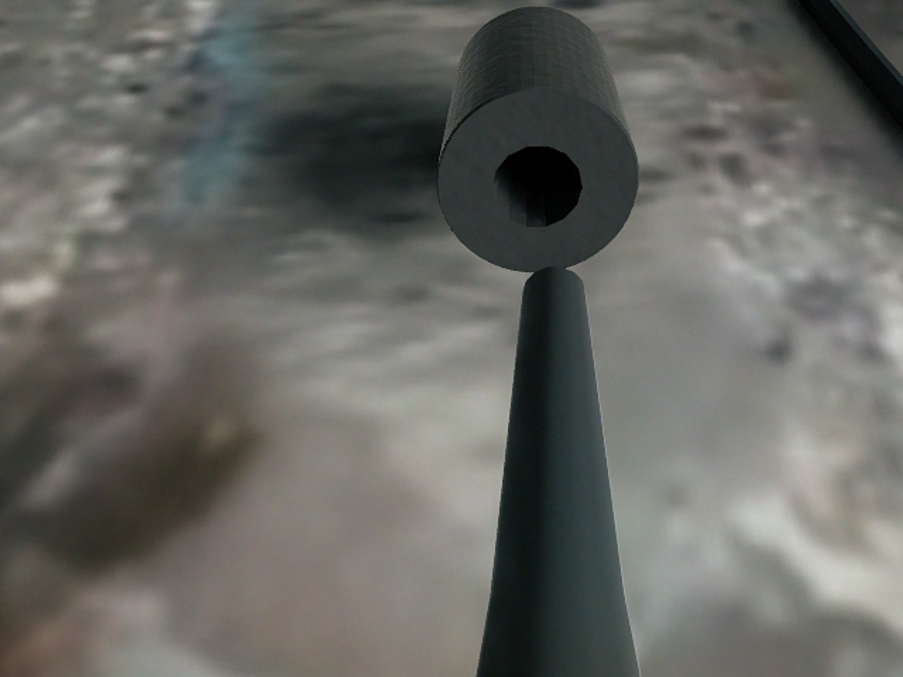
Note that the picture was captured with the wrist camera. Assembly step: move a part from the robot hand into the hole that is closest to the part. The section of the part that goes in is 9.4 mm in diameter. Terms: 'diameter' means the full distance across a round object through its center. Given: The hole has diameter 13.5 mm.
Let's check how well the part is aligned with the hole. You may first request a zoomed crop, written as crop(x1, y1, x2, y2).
crop(320, 0, 790, 470)
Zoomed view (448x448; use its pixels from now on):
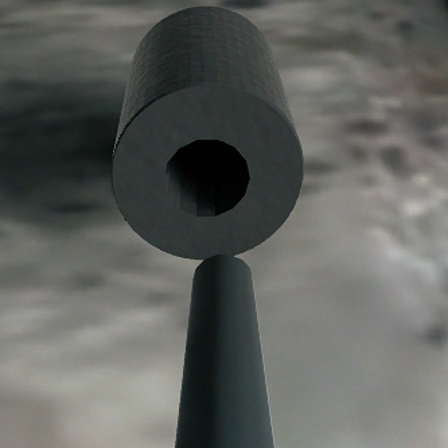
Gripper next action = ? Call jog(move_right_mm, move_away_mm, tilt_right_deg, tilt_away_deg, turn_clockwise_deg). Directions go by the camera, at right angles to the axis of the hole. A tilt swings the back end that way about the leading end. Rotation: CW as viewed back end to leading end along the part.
jog(-1.5, -0.5, 2, -4, 0)
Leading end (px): (222, 278)
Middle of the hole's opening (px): (206, 179)
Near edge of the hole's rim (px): (204, 138)
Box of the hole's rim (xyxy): [163, 139, 249, 216]
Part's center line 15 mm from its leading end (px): (223, 358)
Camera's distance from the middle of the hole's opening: 12.2 cm
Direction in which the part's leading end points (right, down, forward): [0.09, -0.64, 0.76]
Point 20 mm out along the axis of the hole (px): (209, 243)
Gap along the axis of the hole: 28.4 mm
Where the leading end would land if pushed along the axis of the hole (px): (216, 181)
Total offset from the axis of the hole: 1.6 mm
